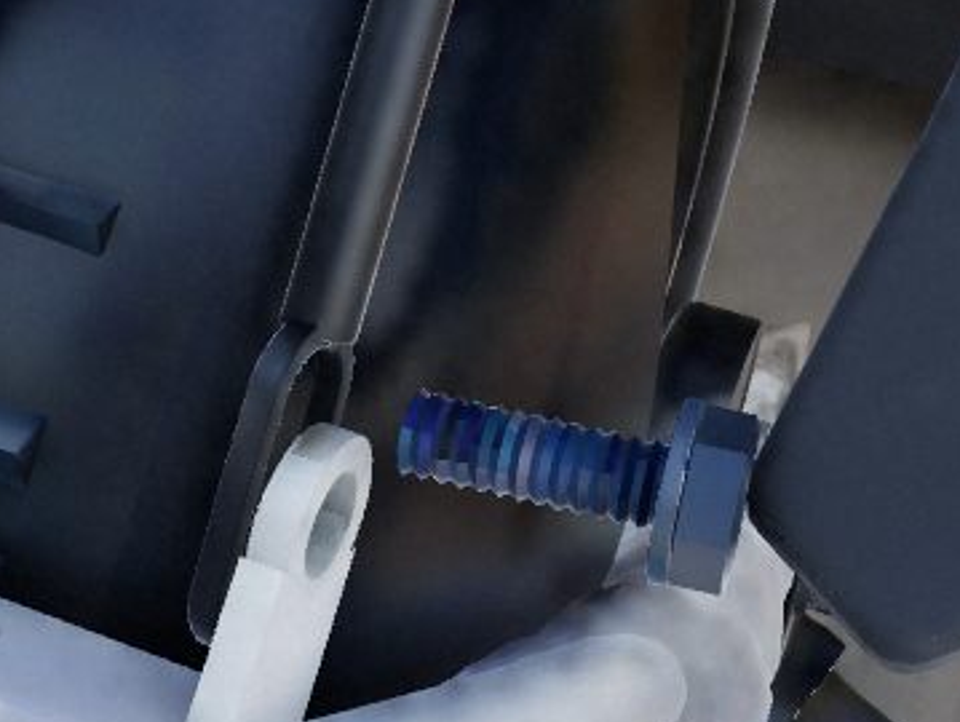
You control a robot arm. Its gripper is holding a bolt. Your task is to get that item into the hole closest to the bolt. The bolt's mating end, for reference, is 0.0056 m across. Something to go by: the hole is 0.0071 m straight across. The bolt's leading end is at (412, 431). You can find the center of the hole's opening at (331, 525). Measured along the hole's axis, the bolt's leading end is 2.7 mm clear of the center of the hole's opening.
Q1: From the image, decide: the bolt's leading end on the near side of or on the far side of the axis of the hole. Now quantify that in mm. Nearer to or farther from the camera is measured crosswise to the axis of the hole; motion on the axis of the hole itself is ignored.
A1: Far side, 1.4 mm
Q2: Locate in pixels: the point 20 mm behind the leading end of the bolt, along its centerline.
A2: (713, 499)
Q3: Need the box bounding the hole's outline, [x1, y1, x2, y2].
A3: [305, 471, 356, 579]
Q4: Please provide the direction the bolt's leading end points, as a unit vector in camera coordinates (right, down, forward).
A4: [-0.97, -0.20, 0.16]
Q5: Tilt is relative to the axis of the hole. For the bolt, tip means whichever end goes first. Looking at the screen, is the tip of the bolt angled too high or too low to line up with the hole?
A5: Too low
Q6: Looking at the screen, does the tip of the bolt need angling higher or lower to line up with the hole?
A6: Higher
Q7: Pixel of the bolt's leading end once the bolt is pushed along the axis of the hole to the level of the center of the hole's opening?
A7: (374, 419)
